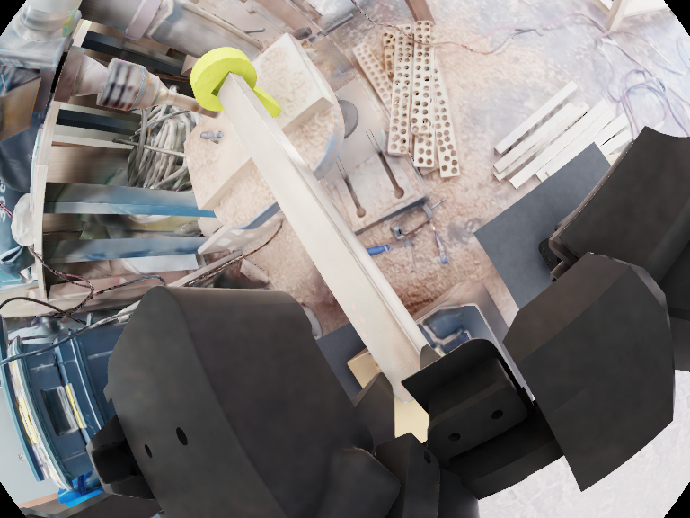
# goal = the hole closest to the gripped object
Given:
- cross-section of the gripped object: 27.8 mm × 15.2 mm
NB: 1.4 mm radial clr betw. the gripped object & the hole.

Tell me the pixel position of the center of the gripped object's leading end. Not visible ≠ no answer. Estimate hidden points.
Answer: (229, 85)

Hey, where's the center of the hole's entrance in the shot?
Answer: (226, 85)

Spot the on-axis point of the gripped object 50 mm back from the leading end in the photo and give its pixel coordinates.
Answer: (244, 110)

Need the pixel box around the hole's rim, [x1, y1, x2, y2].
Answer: [210, 70, 242, 99]

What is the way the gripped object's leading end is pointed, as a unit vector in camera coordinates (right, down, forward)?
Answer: [-0.53, -0.81, 0.26]

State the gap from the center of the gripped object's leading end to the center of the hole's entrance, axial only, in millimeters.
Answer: 3.8 mm

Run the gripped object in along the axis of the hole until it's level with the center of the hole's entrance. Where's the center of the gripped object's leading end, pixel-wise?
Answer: (228, 83)

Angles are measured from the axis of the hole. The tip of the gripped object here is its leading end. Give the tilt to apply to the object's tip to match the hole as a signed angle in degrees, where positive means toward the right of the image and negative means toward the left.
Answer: +3°

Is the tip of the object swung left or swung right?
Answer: It's swung left.

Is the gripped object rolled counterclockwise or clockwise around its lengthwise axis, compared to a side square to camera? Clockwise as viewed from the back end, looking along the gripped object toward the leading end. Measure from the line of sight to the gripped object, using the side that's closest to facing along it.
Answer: counterclockwise

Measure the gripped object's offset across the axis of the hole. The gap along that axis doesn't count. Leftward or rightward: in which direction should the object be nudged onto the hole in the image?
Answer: Leftward

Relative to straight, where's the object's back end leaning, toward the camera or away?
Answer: It's leaning toward the camera.

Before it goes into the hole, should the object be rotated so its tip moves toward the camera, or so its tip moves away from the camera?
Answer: It should be rotated so its tip moves toward the camera.

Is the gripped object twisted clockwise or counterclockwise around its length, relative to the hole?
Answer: counterclockwise

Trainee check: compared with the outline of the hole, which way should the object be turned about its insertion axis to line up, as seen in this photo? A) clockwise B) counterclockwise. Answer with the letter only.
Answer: A
